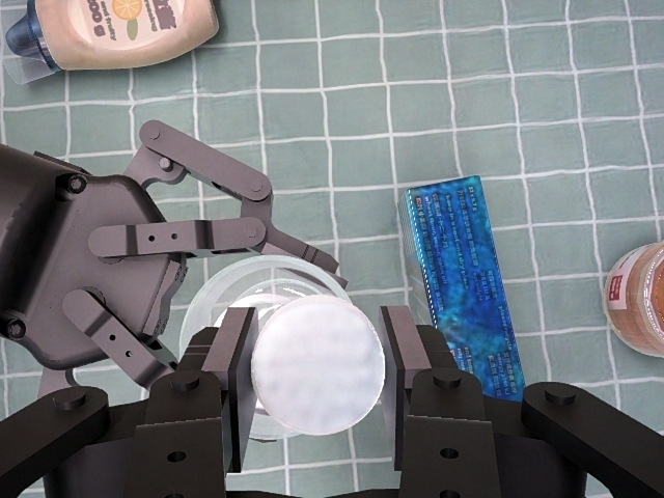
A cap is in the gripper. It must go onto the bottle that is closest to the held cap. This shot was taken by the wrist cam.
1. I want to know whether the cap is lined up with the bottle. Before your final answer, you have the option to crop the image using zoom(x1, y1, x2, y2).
zoom(170, 150, 510, 490)
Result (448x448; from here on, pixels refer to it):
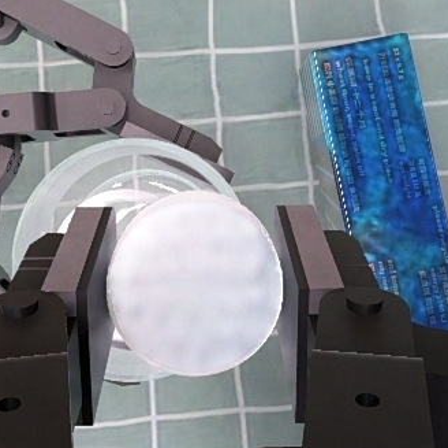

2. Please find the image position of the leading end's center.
(194, 272)

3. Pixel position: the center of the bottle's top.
(120, 267)

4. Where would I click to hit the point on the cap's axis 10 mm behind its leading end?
(194, 285)

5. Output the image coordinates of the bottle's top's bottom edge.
(119, 338)

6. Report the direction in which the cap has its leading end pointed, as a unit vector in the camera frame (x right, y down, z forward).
[-0.02, -0.06, 1.00]

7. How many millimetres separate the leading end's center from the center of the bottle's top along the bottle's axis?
Unclear when looking along the axis: probably 0 to 14 mm. A look from the side would settle it.

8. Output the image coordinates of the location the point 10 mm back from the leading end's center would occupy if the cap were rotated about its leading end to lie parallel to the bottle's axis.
(195, 275)

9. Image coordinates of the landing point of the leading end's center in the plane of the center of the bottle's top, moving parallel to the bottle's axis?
(194, 270)

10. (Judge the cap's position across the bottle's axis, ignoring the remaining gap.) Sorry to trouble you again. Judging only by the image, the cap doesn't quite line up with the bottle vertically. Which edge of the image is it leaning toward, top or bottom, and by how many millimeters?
Bottom, 0.7 mm

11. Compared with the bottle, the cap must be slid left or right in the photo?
Left

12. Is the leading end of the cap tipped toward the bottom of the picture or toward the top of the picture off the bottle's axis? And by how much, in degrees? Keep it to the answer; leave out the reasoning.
10° up

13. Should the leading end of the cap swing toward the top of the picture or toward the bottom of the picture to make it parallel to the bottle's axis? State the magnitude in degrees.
10° down
